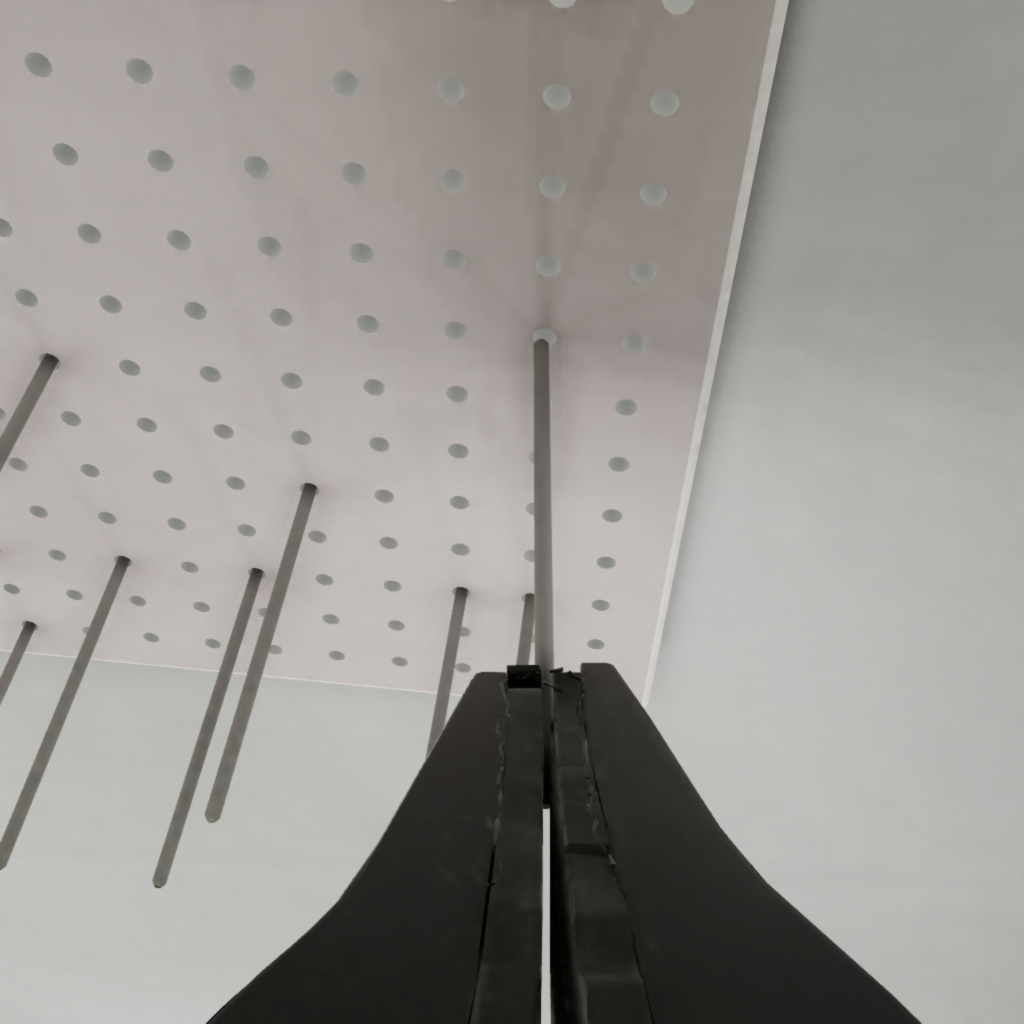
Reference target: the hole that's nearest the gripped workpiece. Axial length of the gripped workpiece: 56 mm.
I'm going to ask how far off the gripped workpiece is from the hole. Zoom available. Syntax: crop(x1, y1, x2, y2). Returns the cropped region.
crop(400, 230, 680, 510)
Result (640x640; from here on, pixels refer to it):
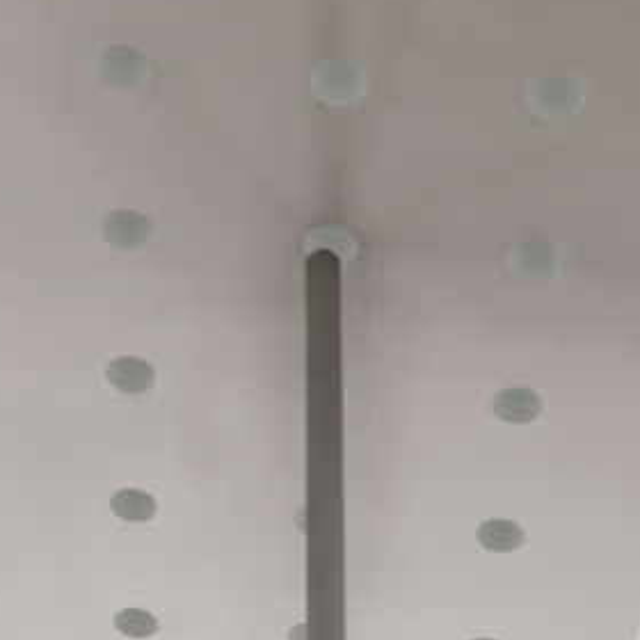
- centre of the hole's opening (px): (329, 245)
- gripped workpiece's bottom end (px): (322, 255)
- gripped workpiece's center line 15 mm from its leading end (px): (324, 481)
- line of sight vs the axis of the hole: 42 deg
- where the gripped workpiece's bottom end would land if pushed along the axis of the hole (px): (324, 244)
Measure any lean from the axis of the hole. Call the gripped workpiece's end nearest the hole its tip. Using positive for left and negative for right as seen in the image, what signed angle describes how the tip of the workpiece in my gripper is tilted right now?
6°
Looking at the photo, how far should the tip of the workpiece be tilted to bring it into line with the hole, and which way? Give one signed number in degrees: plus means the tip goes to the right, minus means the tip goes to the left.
6°
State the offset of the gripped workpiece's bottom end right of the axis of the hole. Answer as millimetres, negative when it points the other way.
0
